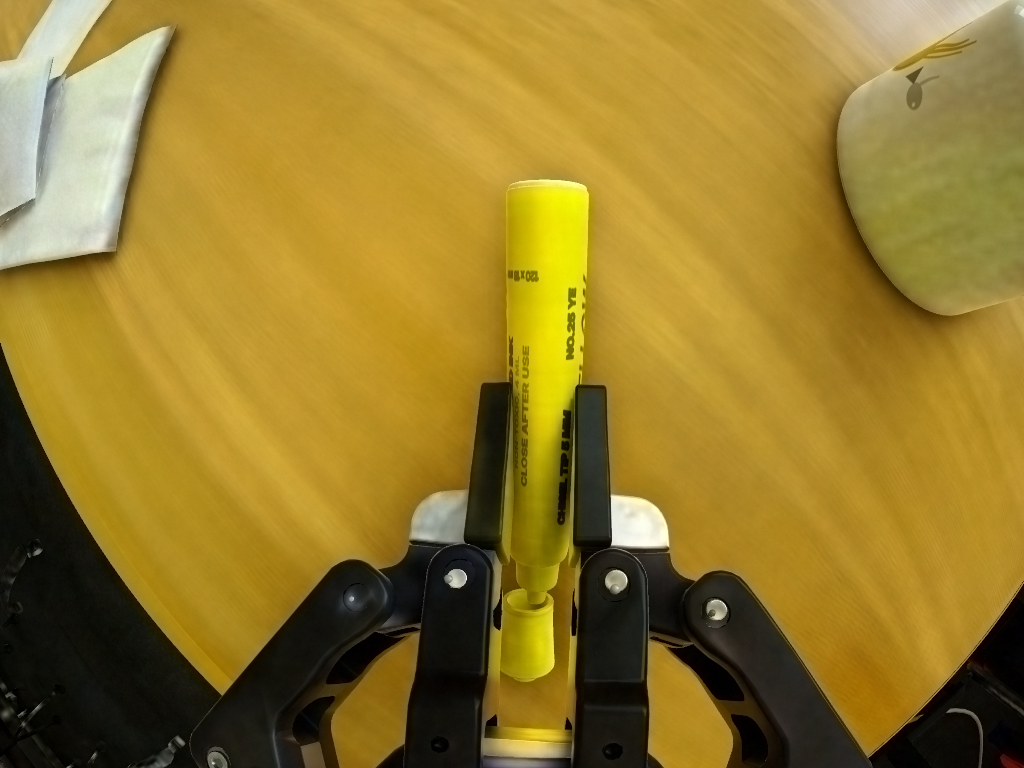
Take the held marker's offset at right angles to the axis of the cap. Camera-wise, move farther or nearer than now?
Farther
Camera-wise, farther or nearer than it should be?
Nearer
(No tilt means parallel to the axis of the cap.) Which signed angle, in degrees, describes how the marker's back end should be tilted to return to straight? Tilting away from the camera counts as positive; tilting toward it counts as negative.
+11°
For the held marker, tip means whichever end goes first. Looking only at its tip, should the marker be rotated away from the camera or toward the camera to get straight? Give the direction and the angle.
Toward the camera, 11°
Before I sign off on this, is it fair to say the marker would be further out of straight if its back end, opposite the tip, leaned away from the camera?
No
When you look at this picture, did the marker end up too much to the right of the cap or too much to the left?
right
